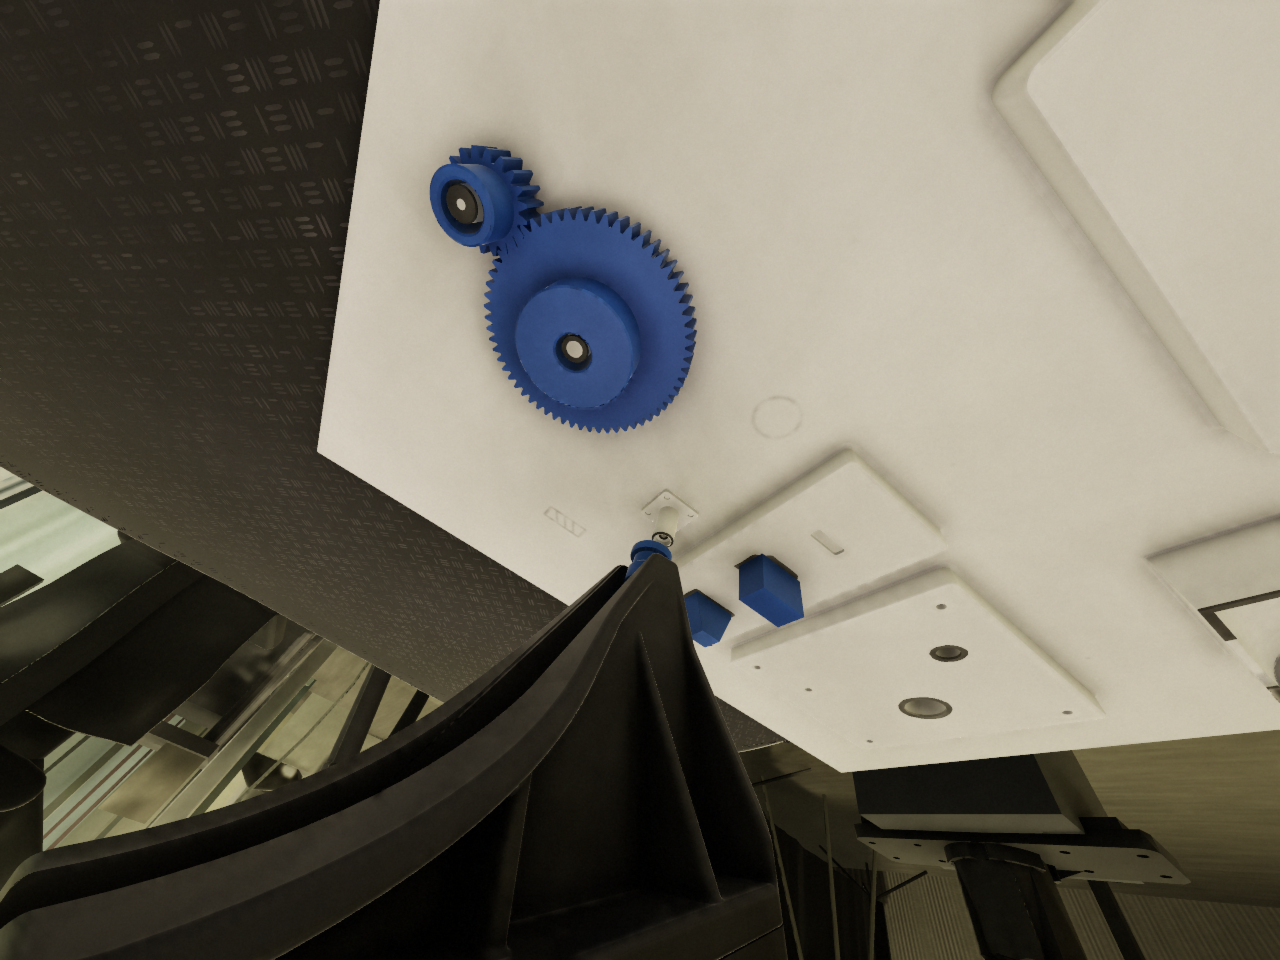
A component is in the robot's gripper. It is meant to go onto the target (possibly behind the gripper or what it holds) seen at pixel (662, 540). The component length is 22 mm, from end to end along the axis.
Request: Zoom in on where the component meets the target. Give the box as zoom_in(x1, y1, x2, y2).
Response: zoom_in(600, 500, 700, 600)
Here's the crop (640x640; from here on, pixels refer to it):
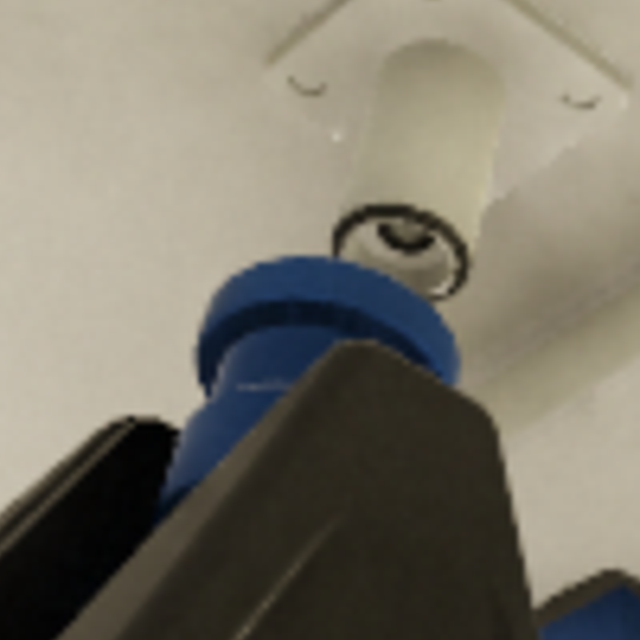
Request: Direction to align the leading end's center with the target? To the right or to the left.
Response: Right
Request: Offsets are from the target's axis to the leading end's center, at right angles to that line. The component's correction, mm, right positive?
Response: 3 mm
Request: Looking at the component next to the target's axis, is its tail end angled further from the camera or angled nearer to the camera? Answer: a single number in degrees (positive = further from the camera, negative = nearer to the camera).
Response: 0
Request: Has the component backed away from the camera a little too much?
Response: No
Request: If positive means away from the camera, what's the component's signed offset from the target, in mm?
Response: -2 mm
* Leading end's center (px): (332, 341)
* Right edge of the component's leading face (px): (460, 375)
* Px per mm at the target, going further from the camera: 11.5
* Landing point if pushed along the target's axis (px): (361, 230)
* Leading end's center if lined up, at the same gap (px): (371, 372)
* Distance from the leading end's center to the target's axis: 3 mm
